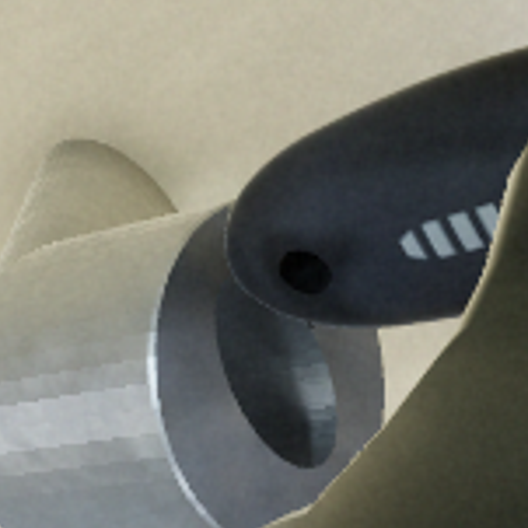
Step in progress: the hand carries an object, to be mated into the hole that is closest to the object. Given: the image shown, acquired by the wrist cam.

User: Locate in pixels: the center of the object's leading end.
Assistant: [234, 267]
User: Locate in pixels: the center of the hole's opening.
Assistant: [277, 369]
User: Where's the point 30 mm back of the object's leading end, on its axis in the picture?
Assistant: [433, 204]
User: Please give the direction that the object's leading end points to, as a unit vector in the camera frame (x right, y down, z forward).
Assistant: [-0.82, 0.35, 0.45]
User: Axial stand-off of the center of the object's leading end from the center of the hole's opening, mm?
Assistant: 2.6 mm
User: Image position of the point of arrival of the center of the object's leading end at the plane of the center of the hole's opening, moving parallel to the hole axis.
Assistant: [220, 270]
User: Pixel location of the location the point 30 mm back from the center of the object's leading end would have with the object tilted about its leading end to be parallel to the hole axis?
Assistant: [420, 228]
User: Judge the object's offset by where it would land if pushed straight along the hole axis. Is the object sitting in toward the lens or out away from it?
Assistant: in
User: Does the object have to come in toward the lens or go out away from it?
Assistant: out
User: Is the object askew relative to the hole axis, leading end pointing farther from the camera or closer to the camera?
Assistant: Closer
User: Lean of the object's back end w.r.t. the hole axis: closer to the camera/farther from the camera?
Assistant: Farther
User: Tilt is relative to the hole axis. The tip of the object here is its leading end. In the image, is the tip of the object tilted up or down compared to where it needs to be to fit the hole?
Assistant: down
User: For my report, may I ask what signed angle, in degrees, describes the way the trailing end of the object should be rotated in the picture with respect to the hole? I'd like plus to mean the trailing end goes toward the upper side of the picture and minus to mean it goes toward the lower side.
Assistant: -5°
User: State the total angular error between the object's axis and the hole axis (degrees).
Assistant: 9°
